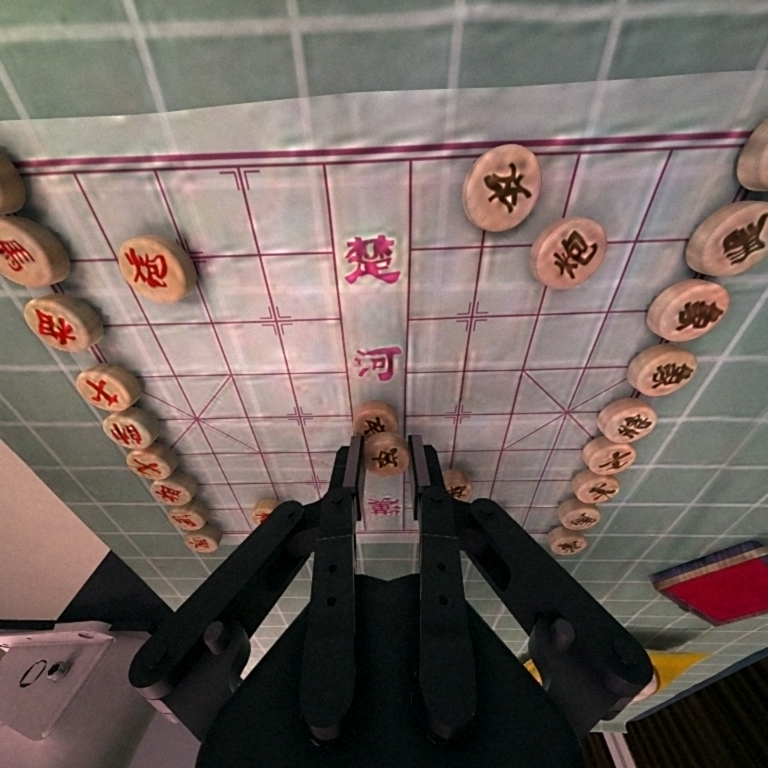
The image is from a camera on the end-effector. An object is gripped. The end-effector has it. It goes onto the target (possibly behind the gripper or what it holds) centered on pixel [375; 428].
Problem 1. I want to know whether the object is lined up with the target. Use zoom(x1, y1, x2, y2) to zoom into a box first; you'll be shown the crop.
zoom(310, 380, 450, 520)
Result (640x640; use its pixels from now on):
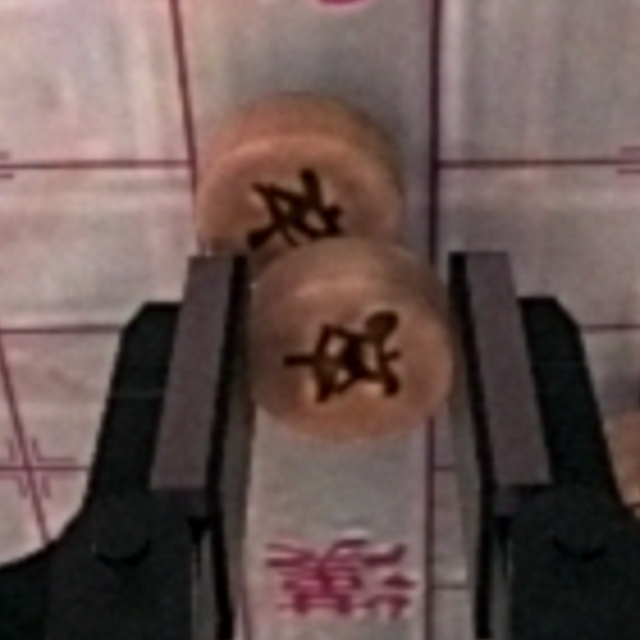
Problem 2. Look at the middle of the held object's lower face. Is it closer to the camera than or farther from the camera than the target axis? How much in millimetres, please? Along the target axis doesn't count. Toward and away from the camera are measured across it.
11.5 mm farther
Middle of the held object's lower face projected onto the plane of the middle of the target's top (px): (350, 295)
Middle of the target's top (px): (299, 223)
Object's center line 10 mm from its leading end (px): (350, 371)
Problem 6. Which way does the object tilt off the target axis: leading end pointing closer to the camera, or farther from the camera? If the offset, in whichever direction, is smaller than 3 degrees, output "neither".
Farther
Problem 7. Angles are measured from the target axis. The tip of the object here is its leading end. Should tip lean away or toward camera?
toward
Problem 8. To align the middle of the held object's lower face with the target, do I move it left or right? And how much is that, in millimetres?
6.4 mm left
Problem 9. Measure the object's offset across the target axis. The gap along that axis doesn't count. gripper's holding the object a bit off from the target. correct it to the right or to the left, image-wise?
to the left
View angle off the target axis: 42 degrees
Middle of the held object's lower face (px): (350, 313)
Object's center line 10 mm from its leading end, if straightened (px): (349, 377)
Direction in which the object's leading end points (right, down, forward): [0.01, -0.47, 0.88]
